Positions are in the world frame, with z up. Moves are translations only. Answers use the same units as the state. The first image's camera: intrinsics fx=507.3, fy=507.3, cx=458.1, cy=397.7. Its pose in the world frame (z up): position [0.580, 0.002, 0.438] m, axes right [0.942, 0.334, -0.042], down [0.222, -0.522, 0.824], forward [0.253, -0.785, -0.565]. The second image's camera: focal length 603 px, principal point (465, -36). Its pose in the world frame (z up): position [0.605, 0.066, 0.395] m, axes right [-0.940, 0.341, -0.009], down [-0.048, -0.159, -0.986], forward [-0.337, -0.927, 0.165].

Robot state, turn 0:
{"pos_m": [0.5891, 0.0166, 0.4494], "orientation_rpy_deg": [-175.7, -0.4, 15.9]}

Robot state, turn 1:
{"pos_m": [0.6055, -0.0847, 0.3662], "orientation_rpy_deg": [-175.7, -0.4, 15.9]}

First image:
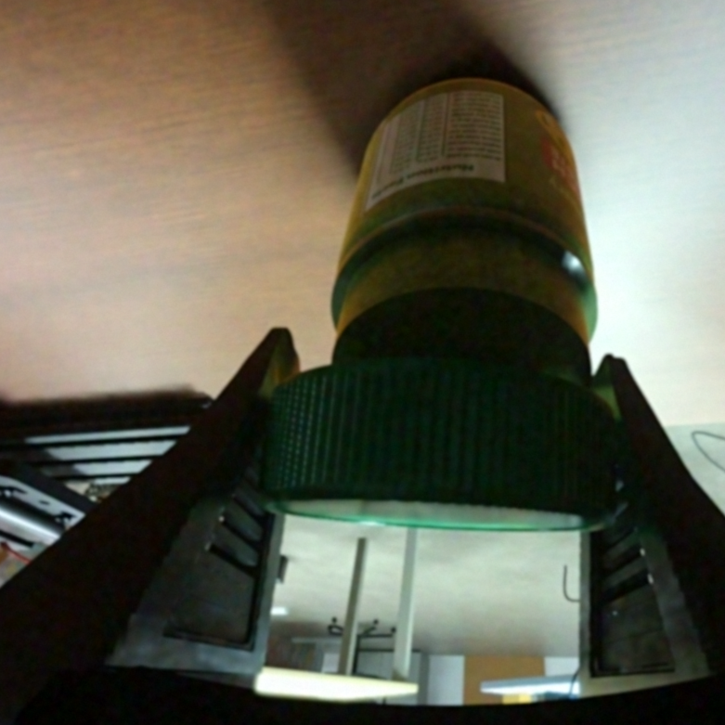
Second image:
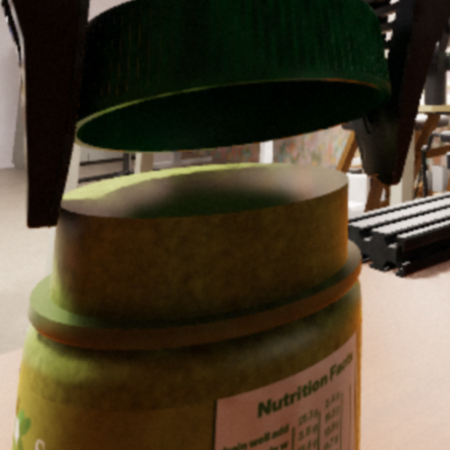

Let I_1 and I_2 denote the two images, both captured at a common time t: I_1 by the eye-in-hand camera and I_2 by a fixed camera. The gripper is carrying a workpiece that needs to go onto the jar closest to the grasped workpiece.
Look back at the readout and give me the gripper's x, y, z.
[0.6055, -0.0847, 0.3662]

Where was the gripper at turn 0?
[0.5891, 0.0166, 0.4494]

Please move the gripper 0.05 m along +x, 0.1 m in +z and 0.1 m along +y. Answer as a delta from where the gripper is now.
[0.0500, 0.1000, 0.1000]
